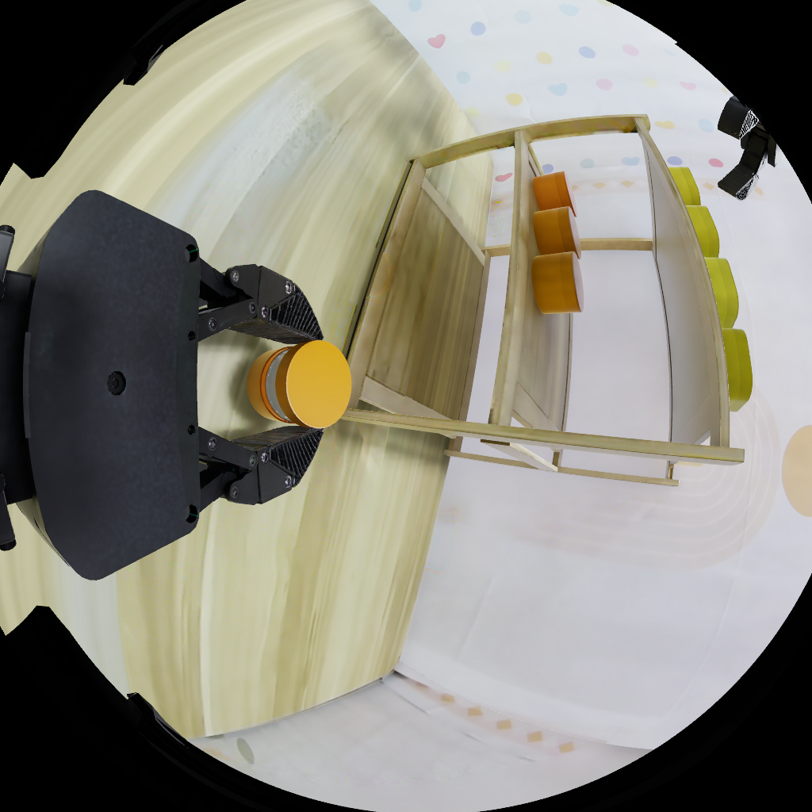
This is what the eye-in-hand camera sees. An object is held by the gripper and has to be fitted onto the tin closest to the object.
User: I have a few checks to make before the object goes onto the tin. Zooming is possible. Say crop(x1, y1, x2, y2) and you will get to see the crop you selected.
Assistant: crop(210, 320, 340, 450)
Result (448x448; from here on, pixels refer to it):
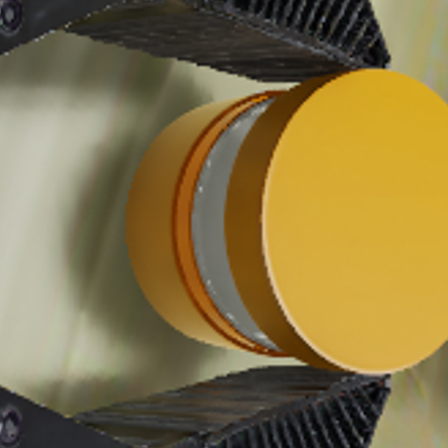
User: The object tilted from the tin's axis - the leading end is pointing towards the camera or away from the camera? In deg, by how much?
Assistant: towards, 6°
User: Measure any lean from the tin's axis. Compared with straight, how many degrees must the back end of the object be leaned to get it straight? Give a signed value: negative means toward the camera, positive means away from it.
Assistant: -6°
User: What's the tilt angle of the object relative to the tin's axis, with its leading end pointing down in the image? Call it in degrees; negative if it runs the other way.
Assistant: 1
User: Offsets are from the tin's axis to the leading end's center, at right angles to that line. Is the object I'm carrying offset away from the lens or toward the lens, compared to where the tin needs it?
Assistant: It's offset toward the lens.
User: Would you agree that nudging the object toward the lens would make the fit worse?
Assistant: Yes
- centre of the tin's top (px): (306, 223)
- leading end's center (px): (344, 222)
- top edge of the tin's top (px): (308, 90)
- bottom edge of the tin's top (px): (307, 356)
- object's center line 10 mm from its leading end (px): (381, 221)
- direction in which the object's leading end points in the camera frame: [-0.84, -0.03, 0.55]
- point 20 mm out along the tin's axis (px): (365, 223)
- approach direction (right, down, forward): [-0.78, -0.05, 0.63]
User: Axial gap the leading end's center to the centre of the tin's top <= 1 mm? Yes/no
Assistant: no
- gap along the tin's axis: 17 mm
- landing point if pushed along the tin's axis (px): (296, 222)
